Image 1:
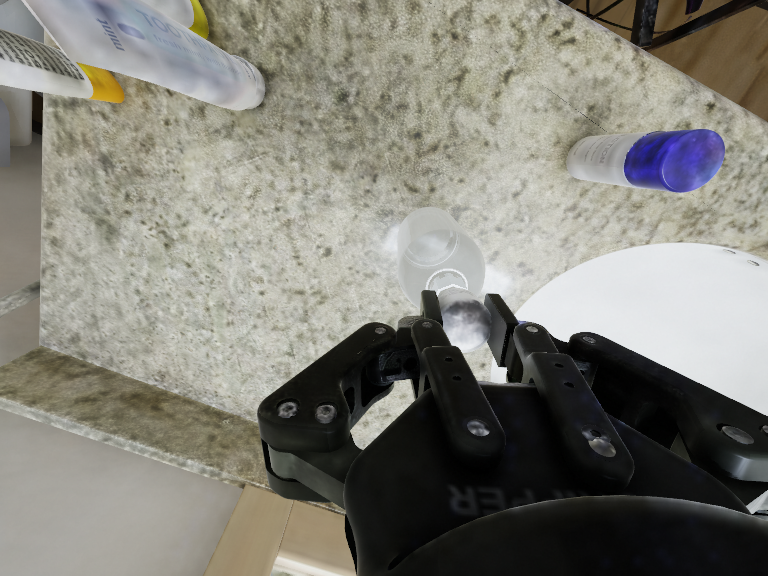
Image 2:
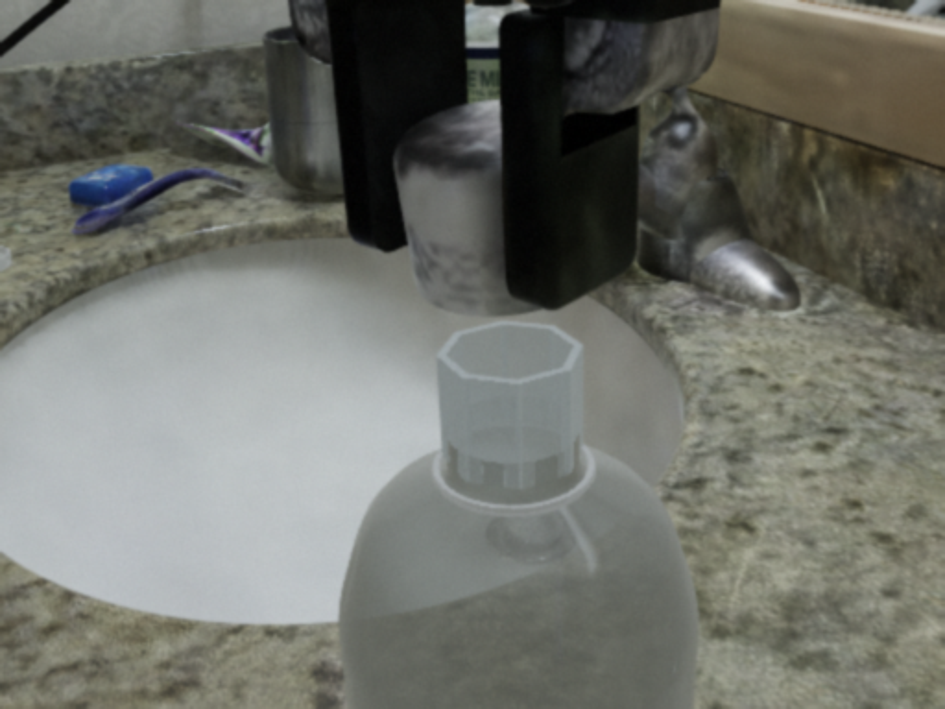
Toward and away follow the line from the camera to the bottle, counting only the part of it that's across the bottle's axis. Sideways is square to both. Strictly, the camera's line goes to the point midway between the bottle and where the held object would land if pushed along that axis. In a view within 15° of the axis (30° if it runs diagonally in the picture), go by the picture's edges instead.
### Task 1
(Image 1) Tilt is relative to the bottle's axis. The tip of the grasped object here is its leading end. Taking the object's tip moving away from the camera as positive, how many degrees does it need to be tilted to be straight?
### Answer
-8°

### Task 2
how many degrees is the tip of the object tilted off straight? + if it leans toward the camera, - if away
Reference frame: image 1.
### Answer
-8°
